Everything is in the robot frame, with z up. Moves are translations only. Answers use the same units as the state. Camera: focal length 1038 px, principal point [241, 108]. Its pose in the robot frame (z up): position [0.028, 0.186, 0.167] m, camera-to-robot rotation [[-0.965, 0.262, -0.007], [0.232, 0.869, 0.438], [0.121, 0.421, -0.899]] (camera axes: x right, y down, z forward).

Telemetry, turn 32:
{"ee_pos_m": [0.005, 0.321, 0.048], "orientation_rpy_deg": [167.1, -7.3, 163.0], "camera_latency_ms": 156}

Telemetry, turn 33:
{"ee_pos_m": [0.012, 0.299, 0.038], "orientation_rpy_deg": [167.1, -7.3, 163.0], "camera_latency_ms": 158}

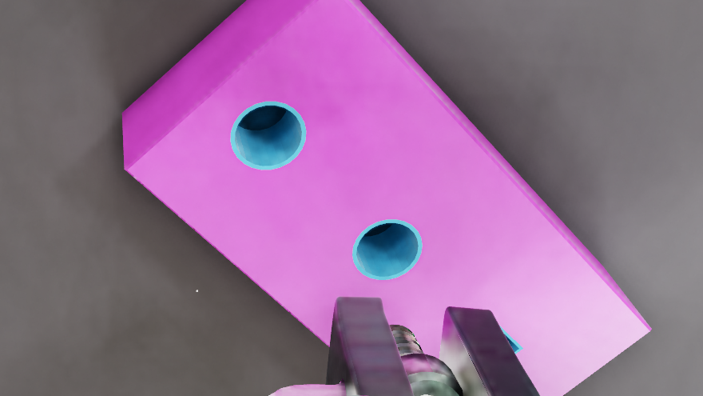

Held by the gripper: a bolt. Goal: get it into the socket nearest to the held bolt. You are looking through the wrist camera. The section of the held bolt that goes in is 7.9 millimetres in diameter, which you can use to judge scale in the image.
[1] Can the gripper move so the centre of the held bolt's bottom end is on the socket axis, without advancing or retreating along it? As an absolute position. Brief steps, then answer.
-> Now at [0.012, 0.299, 0.038]
Move by [-0.006, -0.001, 0.000]
x: 0.012 - 0.006 = 0.006
y: 0.299 - 0.001 = 0.298
z: 0.038 + 0.000 = 0.038
Answer: [0.006, 0.298, 0.038]
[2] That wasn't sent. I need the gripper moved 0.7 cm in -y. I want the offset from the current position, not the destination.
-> [0.000, -0.007, 0.000]
